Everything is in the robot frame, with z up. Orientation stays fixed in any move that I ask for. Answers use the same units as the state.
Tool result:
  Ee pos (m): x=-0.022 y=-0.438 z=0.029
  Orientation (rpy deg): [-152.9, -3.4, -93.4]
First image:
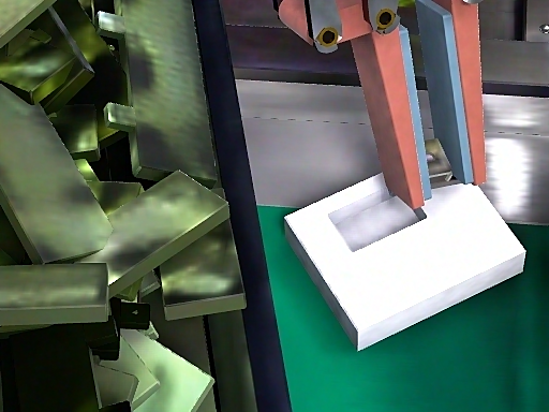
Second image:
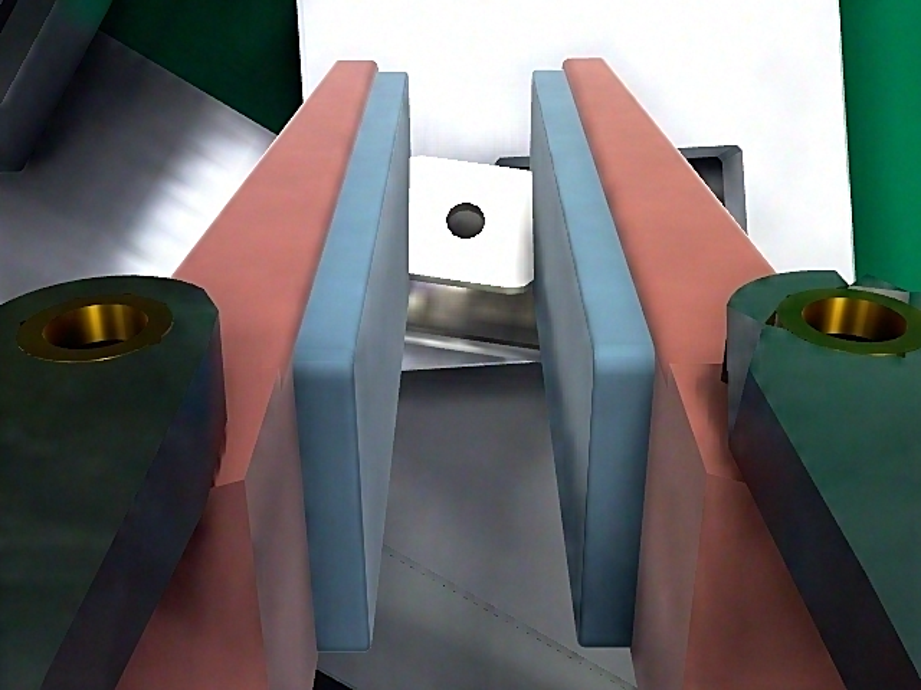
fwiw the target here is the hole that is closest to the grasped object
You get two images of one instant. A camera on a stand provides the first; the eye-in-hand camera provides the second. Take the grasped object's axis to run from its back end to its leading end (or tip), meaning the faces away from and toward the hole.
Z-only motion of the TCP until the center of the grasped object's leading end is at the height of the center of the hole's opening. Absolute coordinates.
x=-0.022 y=-0.438 z=0.022
